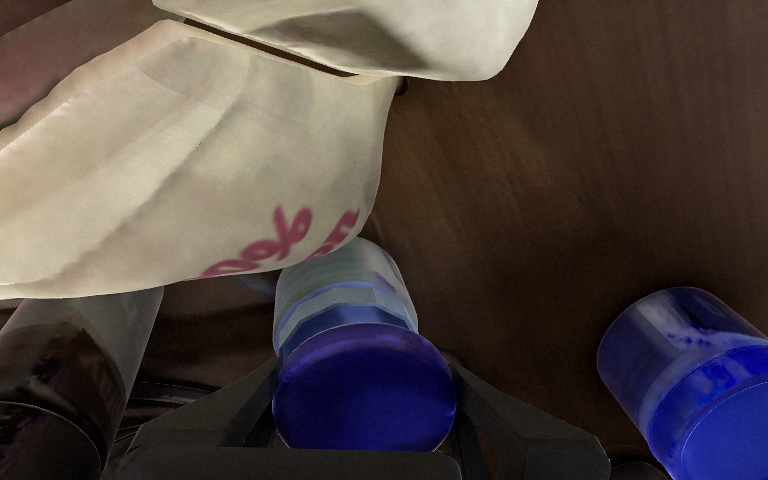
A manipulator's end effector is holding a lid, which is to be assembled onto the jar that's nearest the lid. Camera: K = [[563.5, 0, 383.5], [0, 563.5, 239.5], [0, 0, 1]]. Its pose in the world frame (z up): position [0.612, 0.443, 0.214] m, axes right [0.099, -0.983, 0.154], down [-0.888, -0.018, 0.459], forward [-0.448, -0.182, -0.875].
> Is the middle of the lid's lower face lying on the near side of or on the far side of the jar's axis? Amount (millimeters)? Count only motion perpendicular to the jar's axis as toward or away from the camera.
Near side, 1 mm

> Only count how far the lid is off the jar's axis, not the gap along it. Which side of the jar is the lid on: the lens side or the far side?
the lens side
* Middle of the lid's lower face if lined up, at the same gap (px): x=356, y=393
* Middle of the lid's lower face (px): x=366, y=388
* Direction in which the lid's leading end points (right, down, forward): [-0.04, -0.44, 0.89]

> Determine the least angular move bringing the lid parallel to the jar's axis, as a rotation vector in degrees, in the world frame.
[7, -1, 0]

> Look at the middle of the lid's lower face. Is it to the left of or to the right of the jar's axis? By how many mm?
Right, 4 mm

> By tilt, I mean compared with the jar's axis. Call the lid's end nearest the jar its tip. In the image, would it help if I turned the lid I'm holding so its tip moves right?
No

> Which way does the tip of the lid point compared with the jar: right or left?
Right
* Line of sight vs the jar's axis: 40.0 degrees

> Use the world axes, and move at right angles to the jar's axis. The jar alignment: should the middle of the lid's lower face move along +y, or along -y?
+y
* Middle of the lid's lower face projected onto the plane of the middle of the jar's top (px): x=360, y=358

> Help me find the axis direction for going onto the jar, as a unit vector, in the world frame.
[0.00, 0.00, -1.00]

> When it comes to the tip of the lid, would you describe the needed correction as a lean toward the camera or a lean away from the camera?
Toward
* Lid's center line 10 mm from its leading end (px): x=366, y=409
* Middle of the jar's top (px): x=351, y=362
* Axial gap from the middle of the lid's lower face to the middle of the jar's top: 16 mm
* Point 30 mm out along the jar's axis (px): x=360, y=422
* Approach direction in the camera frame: [-0.15, -0.46, 0.88]
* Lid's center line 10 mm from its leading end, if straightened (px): x=369, y=409

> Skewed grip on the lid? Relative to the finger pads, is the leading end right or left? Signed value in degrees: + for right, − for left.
-0.5
